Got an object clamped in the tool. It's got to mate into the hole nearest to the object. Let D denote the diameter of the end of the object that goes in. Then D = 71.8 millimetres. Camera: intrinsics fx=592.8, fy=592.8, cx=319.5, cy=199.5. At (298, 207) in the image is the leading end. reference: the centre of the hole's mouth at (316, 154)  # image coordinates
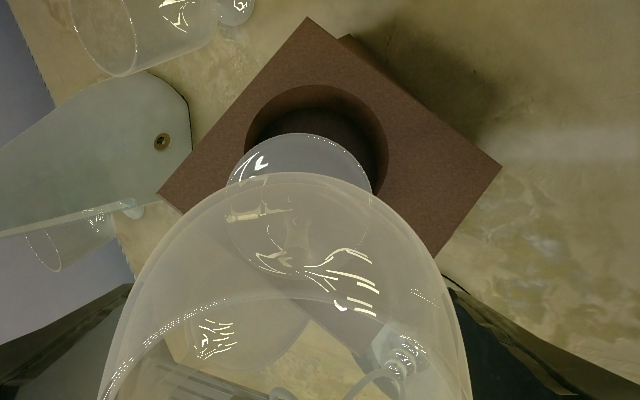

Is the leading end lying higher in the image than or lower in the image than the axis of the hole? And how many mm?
29.9 mm lower
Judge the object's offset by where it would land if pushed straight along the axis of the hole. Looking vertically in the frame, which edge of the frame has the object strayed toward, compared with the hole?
The bottom edge
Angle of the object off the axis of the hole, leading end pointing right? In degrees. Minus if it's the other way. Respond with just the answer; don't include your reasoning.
1
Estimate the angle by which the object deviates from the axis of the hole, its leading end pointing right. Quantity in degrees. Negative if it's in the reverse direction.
1
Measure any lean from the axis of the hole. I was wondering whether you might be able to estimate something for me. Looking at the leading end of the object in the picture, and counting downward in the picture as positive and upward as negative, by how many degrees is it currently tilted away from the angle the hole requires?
-20°
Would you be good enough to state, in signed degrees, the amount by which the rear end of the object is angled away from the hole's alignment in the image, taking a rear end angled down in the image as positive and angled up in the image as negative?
+20°
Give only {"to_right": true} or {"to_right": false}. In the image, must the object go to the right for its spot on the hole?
{"to_right": true}
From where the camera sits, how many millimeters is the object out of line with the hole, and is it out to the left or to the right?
9.4 mm, to the left
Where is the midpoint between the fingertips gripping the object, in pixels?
(294, 282)
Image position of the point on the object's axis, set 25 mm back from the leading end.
(298, 219)
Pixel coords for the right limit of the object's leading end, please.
(372, 207)
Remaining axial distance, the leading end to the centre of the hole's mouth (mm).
Unclear from nearly end-on: about 0 to 29 mm. A look from the side would help.
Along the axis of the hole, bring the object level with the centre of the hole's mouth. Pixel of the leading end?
(298, 211)
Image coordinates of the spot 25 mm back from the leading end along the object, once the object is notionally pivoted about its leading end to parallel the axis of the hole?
(299, 199)
